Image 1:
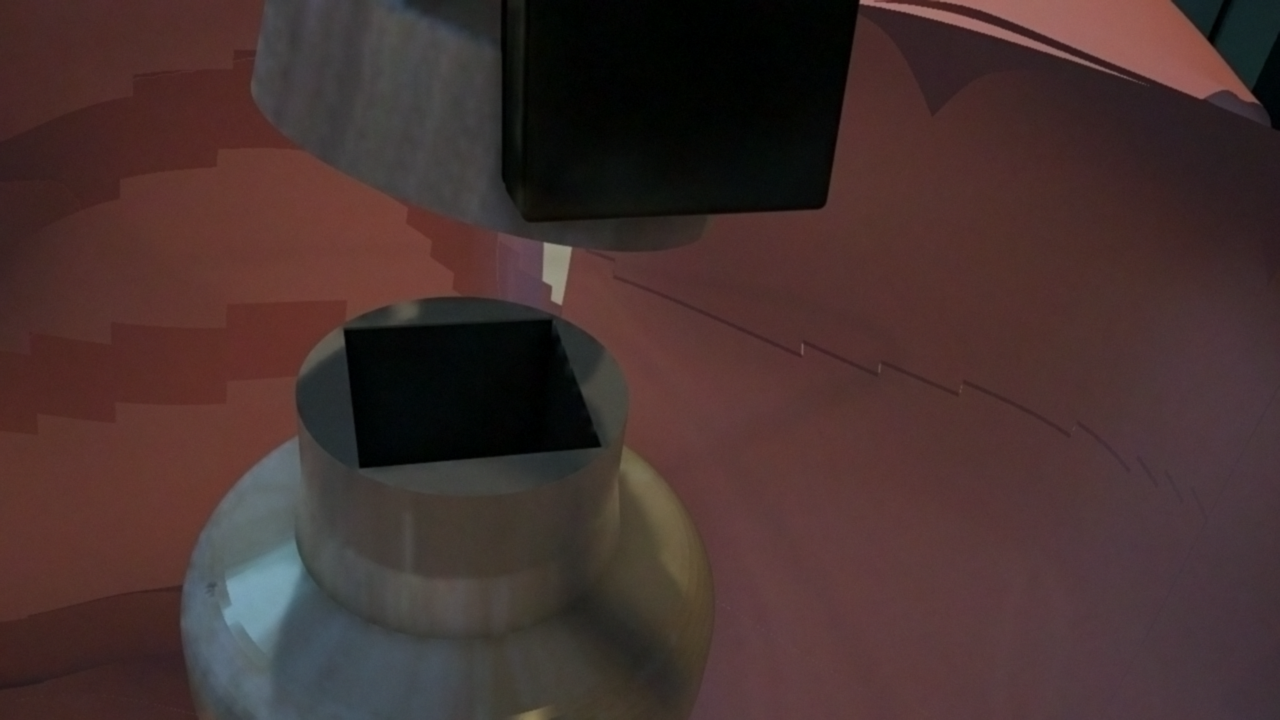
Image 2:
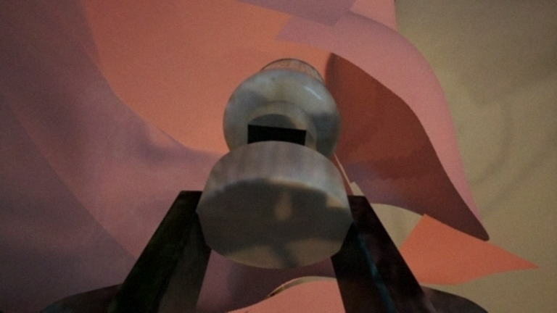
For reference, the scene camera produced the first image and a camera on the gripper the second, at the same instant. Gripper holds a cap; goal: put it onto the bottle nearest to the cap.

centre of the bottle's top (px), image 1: (466, 382)
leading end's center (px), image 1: (495, 141)
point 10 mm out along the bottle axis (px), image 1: (469, 291)
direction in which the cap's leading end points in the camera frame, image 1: [-0.32, 0.84, 0.43]
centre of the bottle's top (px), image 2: (275, 153)
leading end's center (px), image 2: (275, 195)
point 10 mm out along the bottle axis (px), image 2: (272, 166)
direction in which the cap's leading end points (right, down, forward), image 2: [0.03, -0.64, 0.77]
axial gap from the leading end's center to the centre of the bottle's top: 23 mm
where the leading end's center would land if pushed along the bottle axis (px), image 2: (281, 159)
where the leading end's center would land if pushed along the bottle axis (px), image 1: (484, 367)
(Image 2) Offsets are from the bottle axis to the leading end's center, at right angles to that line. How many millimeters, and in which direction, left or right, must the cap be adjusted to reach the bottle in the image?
3 mm, left
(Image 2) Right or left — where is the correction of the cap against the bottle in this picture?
Left
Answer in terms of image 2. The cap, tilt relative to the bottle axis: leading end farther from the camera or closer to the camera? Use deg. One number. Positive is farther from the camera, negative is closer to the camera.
-13
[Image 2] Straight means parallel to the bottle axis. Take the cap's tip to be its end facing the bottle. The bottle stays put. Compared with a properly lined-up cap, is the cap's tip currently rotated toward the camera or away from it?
The tip is rotated 13° toward the camera.
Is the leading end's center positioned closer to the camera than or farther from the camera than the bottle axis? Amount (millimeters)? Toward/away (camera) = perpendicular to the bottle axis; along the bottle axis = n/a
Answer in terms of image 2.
2 mm farther
